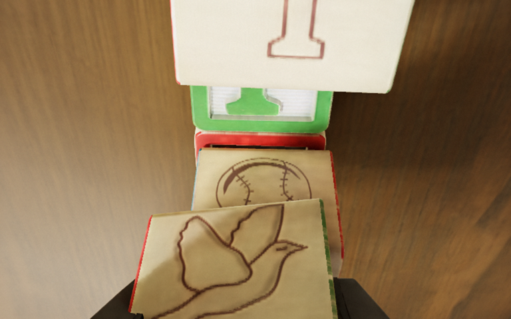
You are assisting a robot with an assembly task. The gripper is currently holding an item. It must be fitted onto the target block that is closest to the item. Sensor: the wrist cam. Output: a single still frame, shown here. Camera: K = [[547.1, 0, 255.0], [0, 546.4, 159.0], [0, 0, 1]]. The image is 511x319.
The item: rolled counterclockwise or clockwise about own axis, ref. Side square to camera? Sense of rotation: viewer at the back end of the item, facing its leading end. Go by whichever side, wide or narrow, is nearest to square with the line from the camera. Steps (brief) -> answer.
Across its leading end, its midline runs from (170, 263) to (327, 250)
Square to the camera, that would run from (168, 255) to (327, 259)
So it's rolled about 10° counterclockwise
Answer: counterclockwise
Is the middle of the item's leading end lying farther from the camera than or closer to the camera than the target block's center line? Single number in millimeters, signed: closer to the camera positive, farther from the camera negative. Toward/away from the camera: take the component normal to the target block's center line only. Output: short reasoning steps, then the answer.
Leading end at (248, 257), target block at (262, 77)
Gap along the axis ≈ 30.5 mm
Pushed straight on, it lands at (251, 147)
Its miss has a component of 69.8 px farther from the camera
Scale that way ≈ 3.56 px/mm
Offset = 69.8 / 3.56 = 19.6 mm
Answer: -19.6
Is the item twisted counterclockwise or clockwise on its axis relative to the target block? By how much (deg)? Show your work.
Across its leading end, its midline runs from (170, 263) to (327, 250)
Matched to the target block, that would run from (168, 255) to (327, 259)
So it's rolled about 10° counterclockwise
Answer: 10° counterclockwise
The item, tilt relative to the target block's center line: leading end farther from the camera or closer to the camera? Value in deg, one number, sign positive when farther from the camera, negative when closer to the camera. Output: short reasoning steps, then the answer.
If it were straight, the item would be seen about 54° from end-on
It's seen about 49° from end-on
Its back end leans 54 - 49 = 5° closer to the camera, so its leading end points farther from the camera
Answer: +5
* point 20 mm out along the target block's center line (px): (261, 143)
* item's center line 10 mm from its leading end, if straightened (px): (246, 303)
